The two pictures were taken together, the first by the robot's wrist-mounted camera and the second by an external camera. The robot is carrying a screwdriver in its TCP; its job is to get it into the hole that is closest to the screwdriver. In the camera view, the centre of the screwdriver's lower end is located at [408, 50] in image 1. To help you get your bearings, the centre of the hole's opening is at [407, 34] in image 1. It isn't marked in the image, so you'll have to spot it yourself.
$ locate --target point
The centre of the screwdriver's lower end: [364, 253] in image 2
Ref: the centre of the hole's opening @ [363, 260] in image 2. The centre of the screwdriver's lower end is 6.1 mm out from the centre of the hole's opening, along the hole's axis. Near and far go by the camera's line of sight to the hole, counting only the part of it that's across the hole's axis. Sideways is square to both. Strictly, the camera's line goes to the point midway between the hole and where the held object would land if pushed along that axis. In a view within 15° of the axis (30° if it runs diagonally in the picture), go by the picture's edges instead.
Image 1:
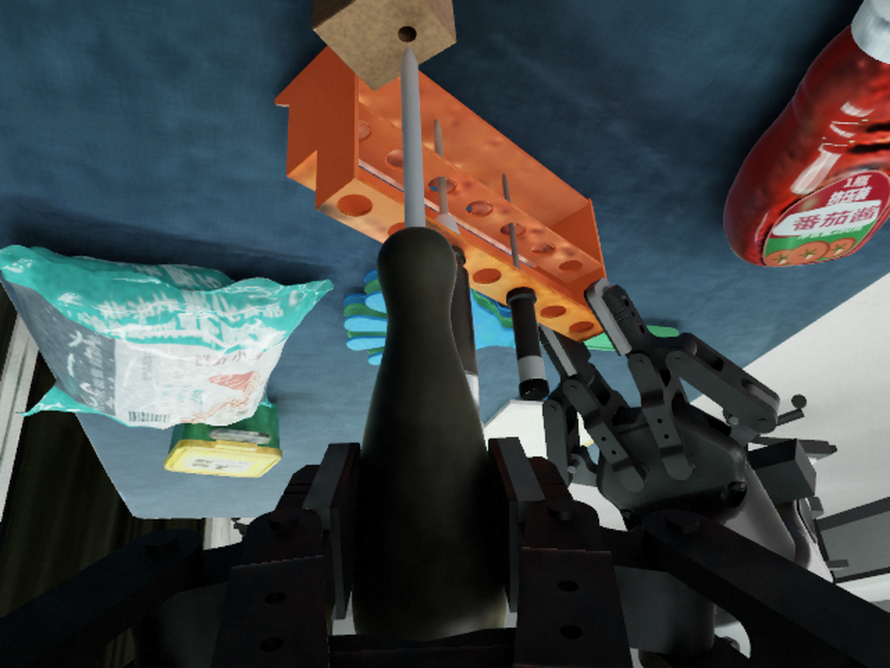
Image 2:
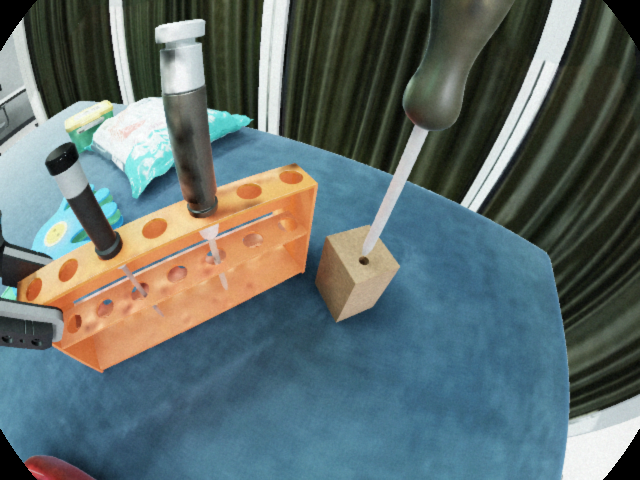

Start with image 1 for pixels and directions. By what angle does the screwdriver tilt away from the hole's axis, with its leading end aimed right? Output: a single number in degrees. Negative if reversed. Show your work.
Leading end at [408, 50]
50 mm back along its center line: [412, 163]
If it were straight, that would be at [415, 167]
The difference has a component of 2.6 px left
At about 3.4 px/mm, that's 2.6 / 3.4 = 0.8 mm
Its tail end leans asin(0.8 / 50) = 1° that way, so its leading end points right
=> 1
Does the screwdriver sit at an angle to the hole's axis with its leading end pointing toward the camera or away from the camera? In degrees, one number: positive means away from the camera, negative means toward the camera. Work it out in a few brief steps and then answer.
Leading end at [408, 50]
50 mm back along its center line: [412, 163]
If it were straight, that would be at [415, 167]
The difference has a component of 3.8 px toward the camera
At about 2.35 px/mm, that's 3.8 / 2.35 = 1.6 mm
Its tail end leans asin(1.6 / 50) = 2° that way, so its leading end points away from the camera
=> 2
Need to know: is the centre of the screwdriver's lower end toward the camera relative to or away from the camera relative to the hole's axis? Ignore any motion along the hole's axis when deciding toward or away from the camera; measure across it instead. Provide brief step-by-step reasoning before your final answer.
Image 1: leading end at [408, 50], hole at [407, 34]
Image 2: leading end at [364, 253], hole at [363, 260]
Let g be the gap along the axis, d the offset away from image 1's camera, and s the offset to the right in image 1
s ≈ 0.1 mm
In image 1 it looks 5.0 mm out along the axis: 0.62 g + 0.79 d = 5.0
In image 2 it looks 3.5 mm out along the axis: 0.64 g - 0.25 d - 0.72 s = 3.5
Solving: g = 6.2 mm, d = 1.5 mm
=> Away
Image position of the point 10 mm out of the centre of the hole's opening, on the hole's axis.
[408, 55]
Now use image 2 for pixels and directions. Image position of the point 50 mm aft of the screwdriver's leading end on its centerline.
[398, 181]
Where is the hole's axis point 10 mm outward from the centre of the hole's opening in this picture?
[368, 250]
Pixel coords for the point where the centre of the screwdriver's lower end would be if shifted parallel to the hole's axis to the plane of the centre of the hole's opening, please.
[361, 260]
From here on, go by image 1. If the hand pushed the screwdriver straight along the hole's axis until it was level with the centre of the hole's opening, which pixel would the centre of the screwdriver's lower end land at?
[407, 38]
